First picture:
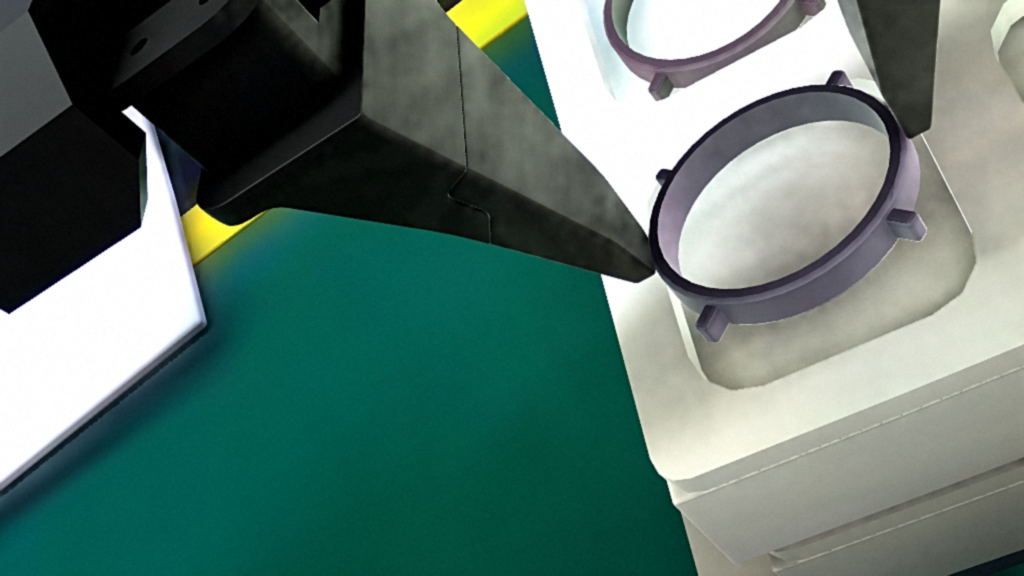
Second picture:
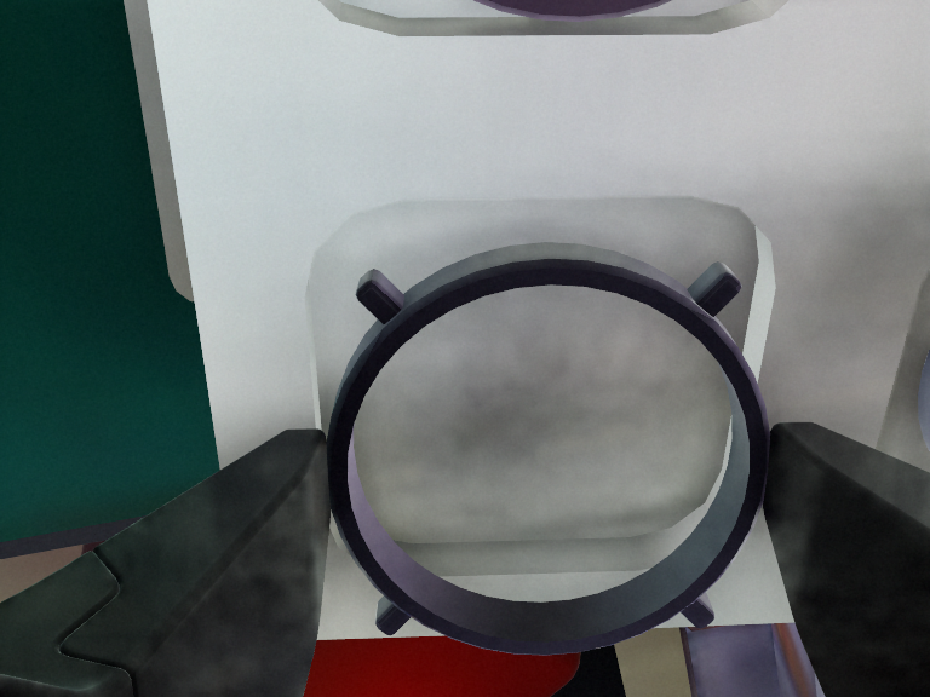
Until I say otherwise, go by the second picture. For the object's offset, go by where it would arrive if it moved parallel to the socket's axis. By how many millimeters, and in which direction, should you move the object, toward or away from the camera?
0.9 mm toward the camera

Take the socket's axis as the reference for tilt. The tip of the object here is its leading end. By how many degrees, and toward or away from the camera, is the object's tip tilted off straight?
11 degrees, away from the camera.

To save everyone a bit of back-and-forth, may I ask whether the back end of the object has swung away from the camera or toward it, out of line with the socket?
Toward
